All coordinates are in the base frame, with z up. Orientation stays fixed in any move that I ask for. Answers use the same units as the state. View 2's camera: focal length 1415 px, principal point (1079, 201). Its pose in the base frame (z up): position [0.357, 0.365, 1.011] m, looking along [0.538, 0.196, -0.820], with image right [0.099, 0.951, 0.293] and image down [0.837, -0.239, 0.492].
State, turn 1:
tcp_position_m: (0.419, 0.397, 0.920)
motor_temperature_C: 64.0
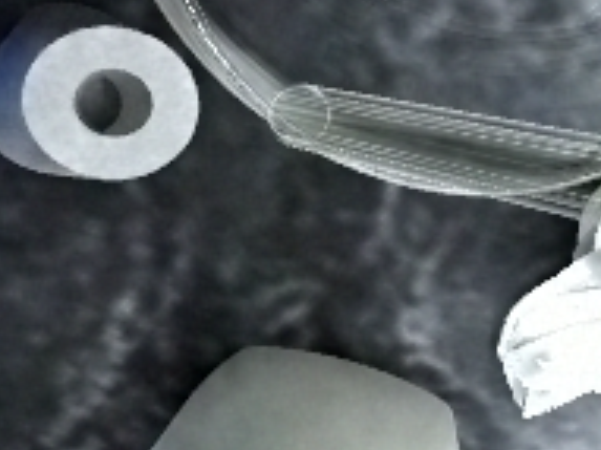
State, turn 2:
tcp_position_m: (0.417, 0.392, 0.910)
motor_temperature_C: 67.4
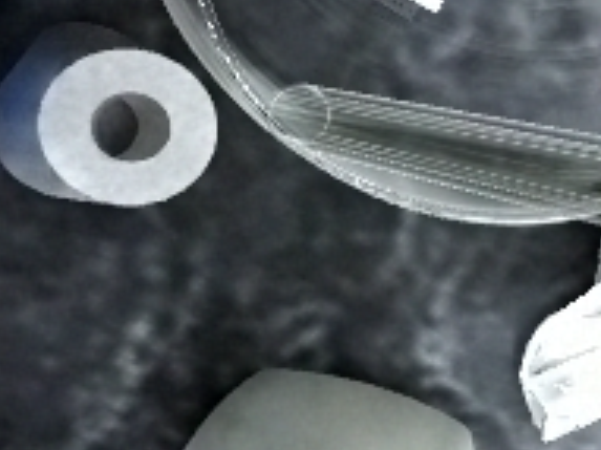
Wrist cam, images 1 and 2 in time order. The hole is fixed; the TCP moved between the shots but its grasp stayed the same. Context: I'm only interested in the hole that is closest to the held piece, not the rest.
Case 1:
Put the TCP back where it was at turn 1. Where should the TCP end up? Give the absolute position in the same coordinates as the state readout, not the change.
(0.419, 0.397, 0.920)
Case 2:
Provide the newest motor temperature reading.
67.4 C
